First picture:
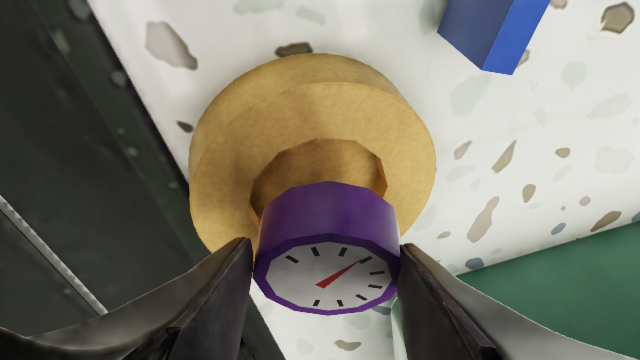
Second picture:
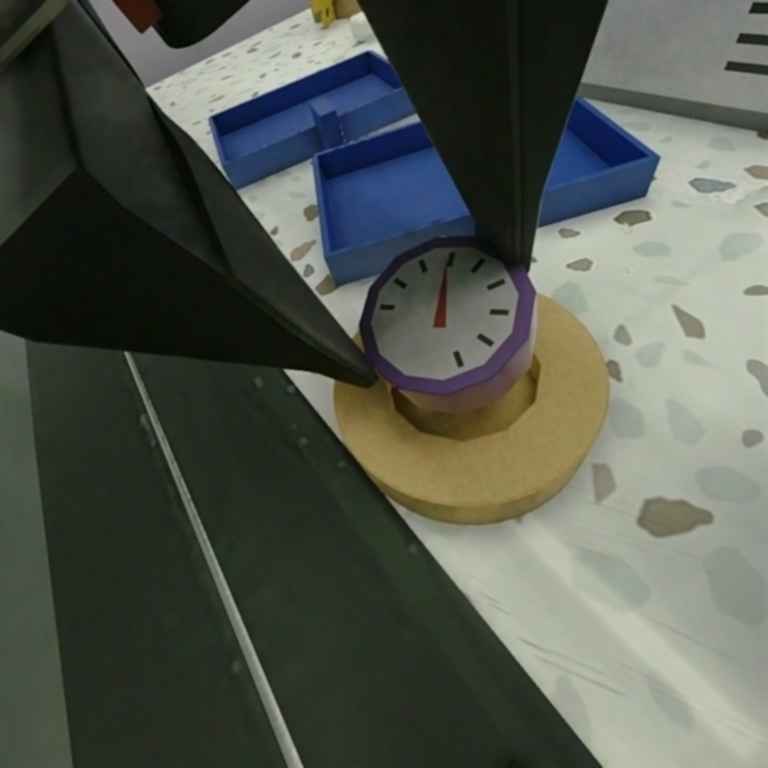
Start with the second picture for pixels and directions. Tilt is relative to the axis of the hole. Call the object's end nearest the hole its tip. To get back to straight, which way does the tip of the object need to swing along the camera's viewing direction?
Toward the camera
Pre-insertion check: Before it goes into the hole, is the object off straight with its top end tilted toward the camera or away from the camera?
Its top end is tilted 14° toward the camera.
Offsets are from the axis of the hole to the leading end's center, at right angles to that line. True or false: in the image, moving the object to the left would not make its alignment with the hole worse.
False
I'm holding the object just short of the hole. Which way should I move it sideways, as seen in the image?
Right.
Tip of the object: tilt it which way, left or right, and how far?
9° to the left
